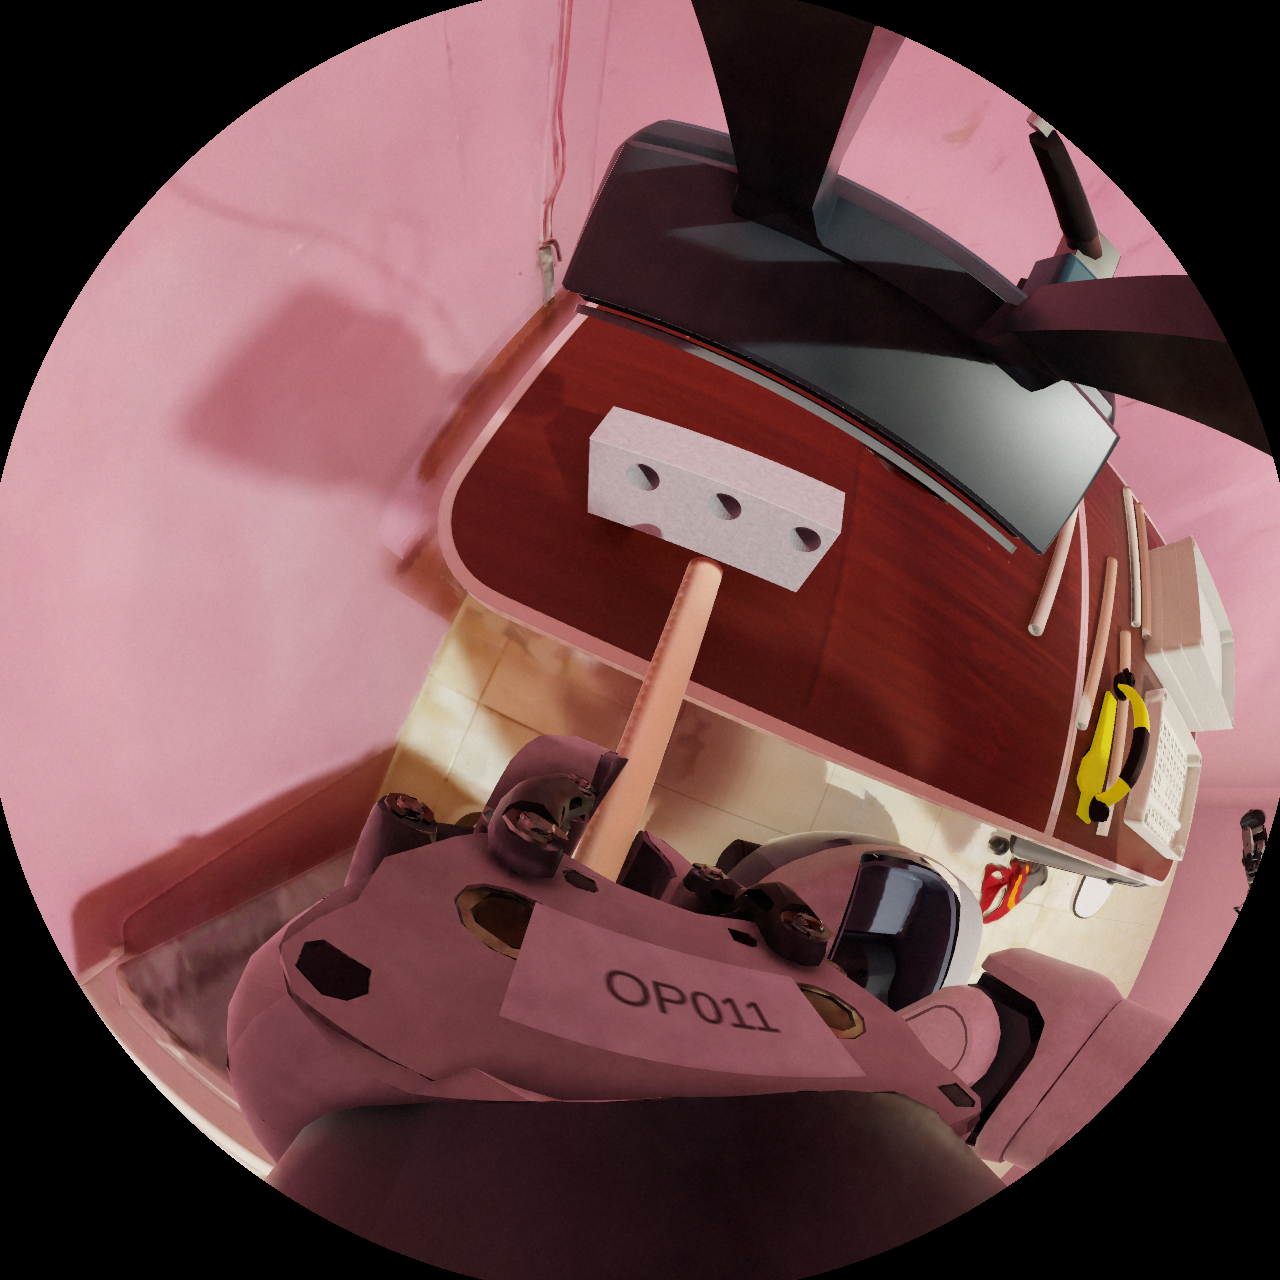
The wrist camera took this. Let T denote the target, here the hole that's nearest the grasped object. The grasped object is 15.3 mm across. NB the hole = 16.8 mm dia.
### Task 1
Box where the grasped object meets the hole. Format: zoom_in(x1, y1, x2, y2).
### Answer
zoom_in(620, 460, 900, 740)
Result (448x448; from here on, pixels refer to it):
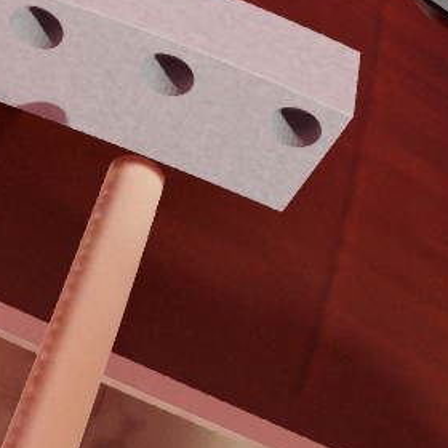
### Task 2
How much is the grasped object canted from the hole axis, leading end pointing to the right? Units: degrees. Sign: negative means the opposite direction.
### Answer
-1
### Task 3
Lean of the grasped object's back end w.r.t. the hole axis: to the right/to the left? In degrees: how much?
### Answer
1 degree right
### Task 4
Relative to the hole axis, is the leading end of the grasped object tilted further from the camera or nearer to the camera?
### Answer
further
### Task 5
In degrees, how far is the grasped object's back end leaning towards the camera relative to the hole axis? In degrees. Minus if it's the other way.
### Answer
6
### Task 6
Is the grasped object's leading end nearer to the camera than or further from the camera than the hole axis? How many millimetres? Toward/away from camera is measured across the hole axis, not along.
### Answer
4.9 mm further
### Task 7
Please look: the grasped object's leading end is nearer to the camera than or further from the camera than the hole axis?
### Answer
further
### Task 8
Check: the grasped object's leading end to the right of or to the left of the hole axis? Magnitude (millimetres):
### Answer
2.0 mm right
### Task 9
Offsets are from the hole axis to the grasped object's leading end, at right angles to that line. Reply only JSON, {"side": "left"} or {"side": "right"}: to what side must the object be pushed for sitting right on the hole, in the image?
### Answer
{"side": "left"}
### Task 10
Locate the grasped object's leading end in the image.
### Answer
(136, 175)
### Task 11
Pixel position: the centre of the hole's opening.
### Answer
(166, 75)
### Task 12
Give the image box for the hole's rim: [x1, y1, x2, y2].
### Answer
[138, 53, 194, 95]
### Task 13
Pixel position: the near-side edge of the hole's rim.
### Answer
(173, 55)
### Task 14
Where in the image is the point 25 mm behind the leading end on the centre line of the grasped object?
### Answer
(112, 246)
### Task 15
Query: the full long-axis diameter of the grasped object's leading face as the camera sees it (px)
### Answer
57
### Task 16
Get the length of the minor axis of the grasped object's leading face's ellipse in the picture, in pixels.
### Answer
38
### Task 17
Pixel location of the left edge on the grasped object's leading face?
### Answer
(109, 166)
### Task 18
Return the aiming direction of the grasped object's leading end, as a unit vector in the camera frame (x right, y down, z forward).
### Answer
[0.33, -0.79, 0.52]
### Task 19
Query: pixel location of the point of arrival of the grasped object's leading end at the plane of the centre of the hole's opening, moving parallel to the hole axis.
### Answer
(168, 88)
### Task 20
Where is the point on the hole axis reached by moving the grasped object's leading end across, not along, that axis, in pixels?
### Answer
(133, 162)
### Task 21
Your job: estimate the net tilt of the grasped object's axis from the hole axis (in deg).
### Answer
6
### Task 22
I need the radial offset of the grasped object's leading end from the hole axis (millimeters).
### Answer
5.3
